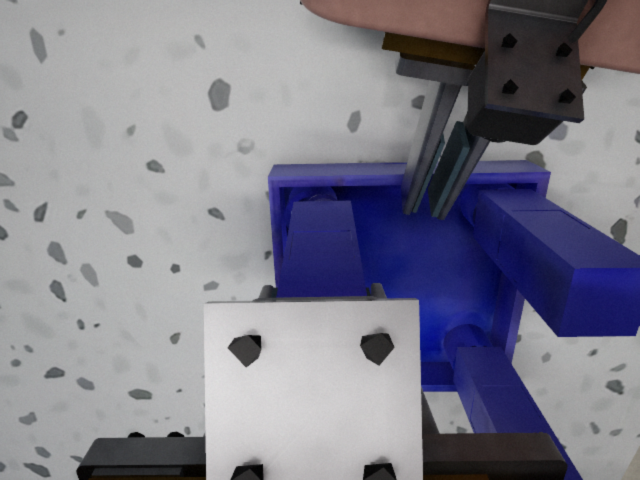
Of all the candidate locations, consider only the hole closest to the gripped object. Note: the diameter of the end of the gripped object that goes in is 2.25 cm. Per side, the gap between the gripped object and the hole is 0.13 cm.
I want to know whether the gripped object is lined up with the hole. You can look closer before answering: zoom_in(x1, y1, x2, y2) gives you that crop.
zoom_in(260, 140, 400, 280)
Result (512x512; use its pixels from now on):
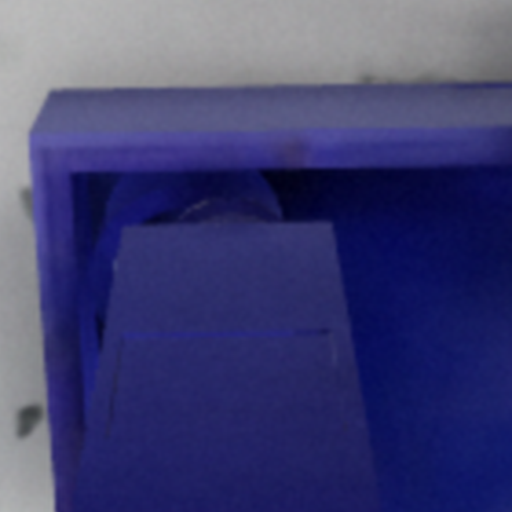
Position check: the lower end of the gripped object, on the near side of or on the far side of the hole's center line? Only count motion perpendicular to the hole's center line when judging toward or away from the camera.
Near side
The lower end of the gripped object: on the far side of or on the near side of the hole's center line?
Near side
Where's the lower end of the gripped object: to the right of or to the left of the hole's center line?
Right
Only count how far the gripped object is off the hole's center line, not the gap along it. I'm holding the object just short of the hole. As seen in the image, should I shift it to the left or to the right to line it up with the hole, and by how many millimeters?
To the left, 6.5 mm
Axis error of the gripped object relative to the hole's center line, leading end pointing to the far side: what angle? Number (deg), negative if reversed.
-3
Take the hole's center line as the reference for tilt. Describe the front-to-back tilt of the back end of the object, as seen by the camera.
Leaning away from the camera
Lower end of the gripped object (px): (230, 254)
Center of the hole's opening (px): (188, 280)
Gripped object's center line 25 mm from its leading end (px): (229, 317)
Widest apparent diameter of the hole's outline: 153 px
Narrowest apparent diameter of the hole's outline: 142 px
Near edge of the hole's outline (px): (192, 207)
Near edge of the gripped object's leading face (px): (234, 193)
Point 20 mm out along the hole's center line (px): (184, 325)
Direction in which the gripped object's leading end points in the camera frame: [0.01, -0.44, 0.90]
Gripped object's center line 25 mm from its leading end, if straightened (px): (228, 309)
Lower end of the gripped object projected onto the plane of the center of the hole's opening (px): (230, 249)
